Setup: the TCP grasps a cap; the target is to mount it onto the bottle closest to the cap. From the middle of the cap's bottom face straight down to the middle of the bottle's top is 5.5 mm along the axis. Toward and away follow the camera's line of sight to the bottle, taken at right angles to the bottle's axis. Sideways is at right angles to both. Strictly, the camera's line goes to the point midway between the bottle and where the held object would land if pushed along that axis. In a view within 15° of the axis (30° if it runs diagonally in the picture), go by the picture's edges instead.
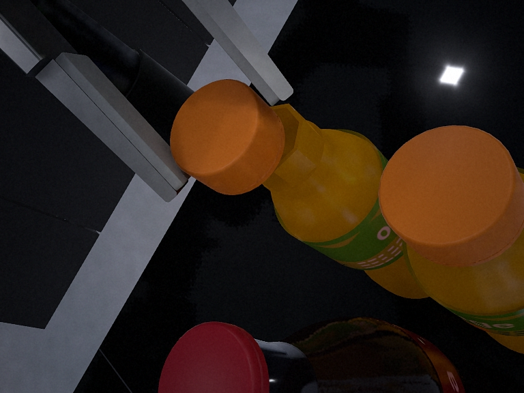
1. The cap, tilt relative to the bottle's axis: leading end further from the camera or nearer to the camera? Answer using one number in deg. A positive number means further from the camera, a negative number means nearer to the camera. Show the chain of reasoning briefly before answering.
Leading end at x=240, y=148
10 mm back along its center line: x=224, y=135
If it were straight, that would be at x=221, y=134
The difference has a component of 3.4 px nearer to the camera
At about 2.04 px/mm, that's 3.4 / 2.04 = 1.7 mm
Its rear end leans asin(1.7 / 10) = 10° that way, so its leading end points further from the camera
Answer: 10
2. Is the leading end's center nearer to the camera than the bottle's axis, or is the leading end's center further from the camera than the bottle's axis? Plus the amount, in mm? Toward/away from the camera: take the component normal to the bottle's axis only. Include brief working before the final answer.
Leading end at x=240, y=148, bottle at x=268, y=138
Gap along the axis ≈ 5.5 mm
Pushed straight on, it lands at x=250, y=155
Its miss has a component of 3.8 px further from the camera
Scale that way ≈ 2.05 px/mm
Offset = 3.8 / 2.05 = 1.9 mm
Answer: 1.9 mm further
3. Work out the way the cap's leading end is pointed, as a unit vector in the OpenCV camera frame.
[0.46, 0.30, 0.84]
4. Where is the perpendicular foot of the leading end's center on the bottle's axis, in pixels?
x=258, y=130
